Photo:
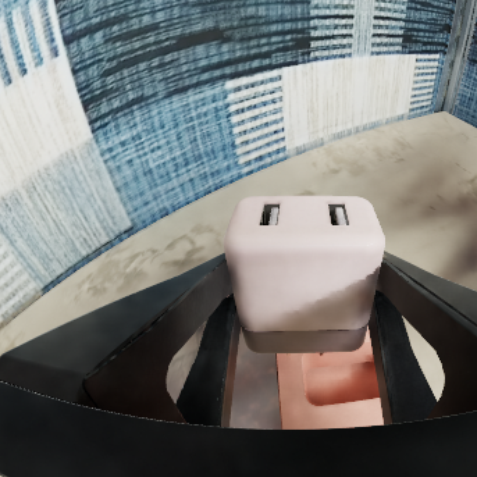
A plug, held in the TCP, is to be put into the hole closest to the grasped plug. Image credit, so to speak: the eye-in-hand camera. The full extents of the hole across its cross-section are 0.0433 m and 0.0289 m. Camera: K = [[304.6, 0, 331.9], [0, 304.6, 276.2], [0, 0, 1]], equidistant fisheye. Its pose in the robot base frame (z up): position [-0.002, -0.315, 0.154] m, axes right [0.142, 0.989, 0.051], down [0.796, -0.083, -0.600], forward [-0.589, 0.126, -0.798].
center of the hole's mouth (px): (349, 372)
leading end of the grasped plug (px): (304, 351)
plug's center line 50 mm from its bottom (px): (304, 248)
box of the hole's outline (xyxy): [300, 339, 399, 407]
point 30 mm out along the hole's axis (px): (357, 347)
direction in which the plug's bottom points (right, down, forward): [-0.06, 0.75, 0.65]
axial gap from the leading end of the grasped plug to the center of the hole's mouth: 23.6 mm
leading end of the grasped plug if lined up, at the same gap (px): (355, 353)
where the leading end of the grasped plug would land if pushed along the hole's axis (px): (306, 370)

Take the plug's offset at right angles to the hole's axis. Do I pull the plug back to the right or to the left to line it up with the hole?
right

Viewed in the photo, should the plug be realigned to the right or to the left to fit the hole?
Right

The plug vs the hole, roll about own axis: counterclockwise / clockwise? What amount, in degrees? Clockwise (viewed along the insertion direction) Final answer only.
clockwise, 4°

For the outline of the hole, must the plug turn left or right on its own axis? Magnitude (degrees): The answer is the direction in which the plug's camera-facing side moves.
right, 4°

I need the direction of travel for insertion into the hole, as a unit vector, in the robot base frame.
[0.00, 0.00, -1.00]

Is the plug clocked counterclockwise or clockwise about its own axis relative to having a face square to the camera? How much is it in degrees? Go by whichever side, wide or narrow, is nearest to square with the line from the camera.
counterclockwise, 1°

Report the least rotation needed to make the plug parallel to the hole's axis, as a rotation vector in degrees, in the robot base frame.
[2, 12, 0]

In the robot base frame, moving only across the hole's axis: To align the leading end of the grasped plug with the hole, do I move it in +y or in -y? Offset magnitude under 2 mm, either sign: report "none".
+y

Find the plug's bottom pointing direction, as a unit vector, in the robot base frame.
[0.21, -0.04, -0.98]

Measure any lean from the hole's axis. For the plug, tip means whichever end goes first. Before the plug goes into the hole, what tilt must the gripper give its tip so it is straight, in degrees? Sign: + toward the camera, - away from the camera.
-12°

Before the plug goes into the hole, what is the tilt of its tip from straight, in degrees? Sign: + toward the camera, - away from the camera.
+12°
